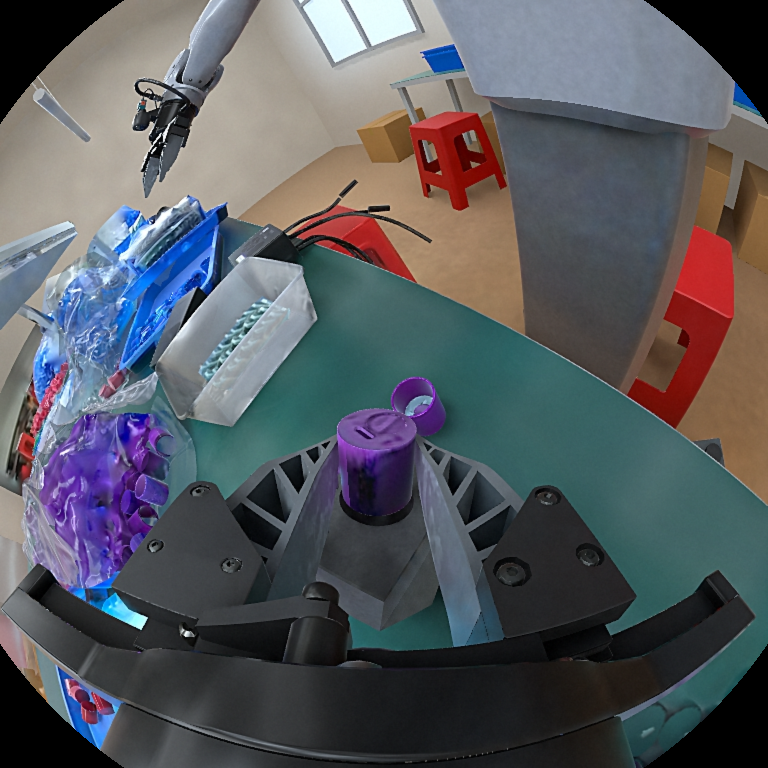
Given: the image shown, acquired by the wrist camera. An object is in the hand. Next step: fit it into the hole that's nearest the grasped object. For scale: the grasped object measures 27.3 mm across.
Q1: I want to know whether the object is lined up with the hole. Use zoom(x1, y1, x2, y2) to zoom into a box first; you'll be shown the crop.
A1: zoom(280, 410, 450, 580)
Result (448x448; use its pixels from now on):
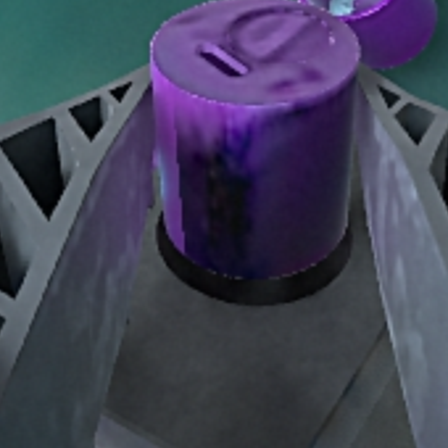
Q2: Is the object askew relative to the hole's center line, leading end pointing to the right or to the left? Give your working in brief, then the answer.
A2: Leading end at (256, 214)
30 mm back along its center line: (254, 45)
If it were straight, that would be at (267, 45)
The difference has a component of 12.1 px to the left
At about 7.68 px/mm, that's 12.1 / 7.68 = 1.6 mm
Its back end leans asin(1.6 / 30) = 3° that way, so its leading end points to the right
Answer: right
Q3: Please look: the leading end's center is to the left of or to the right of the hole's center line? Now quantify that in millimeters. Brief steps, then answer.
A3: Leading end at (256, 214), hole at (254, 232)
Gap along the axis ≈ 1.6 mm
Pushed straight in, it lands at (255, 222)
Its miss has a component of 0.3 px to the right
Scale that way ≈ 6.69 px/mm
Offset = 0.3 / 6.69 = 0.0 mm
Answer: 0.0 mm
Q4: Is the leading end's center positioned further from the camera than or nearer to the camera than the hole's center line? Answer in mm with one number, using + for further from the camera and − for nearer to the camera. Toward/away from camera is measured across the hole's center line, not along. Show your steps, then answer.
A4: Leading end at (256, 214), hole at (254, 232)
Gap along the axis ≈ 1.6 mm
Pushed straight in, it lands at (255, 222)
Its miss has a component of 10.9 px further from the camera
Scale that way ≈ 4.55 px/mm
Offset = 10.9 / 4.55 = 2.4 mm
Answer: 2.4
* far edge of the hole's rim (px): (258, 170)
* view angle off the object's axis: 47°
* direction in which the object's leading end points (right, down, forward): [-0.01, 0.91, 0.40]
